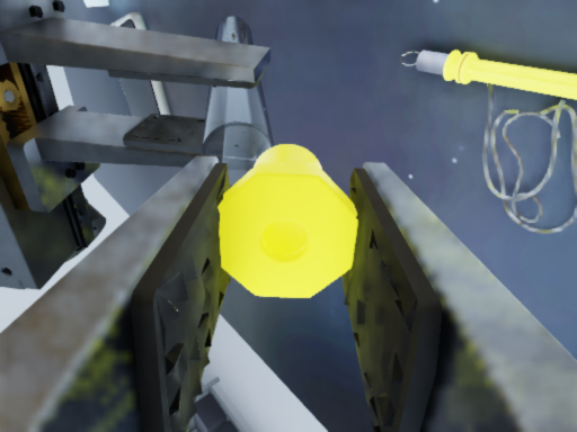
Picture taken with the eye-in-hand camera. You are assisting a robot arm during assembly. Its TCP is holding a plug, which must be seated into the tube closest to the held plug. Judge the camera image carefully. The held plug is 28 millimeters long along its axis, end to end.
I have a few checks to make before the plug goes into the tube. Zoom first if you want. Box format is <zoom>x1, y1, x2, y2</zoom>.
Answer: <zoom>150, 70, 450, 370</zoom>
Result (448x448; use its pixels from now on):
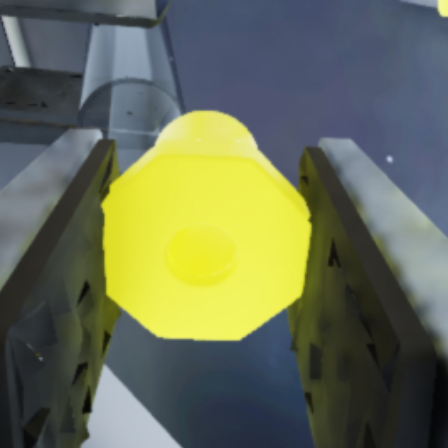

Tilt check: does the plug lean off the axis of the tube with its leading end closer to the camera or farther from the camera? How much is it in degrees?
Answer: Farther, 9 degrees

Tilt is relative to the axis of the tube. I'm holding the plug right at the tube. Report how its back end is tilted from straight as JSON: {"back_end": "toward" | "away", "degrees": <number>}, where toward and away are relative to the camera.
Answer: {"back_end": "toward", "degrees": 9}

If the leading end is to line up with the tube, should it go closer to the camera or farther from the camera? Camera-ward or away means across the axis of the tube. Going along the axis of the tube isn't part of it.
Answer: Farther

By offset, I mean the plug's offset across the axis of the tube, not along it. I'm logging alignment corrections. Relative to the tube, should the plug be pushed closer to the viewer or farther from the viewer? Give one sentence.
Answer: It should be pushed farther from the viewer.

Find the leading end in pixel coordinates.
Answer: [205, 161]

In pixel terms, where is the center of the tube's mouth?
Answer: [133, 131]

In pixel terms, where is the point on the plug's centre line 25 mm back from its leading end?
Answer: [202, 240]

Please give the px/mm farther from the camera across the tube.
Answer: 5.3

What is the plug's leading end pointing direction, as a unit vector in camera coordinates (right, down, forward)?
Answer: [0.01, -0.45, 0.89]

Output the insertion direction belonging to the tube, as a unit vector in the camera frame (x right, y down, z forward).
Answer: [-0.12, -0.57, 0.81]

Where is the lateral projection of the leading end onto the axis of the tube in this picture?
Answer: [135, 175]

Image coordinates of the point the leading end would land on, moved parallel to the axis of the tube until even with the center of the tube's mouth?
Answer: [195, 118]
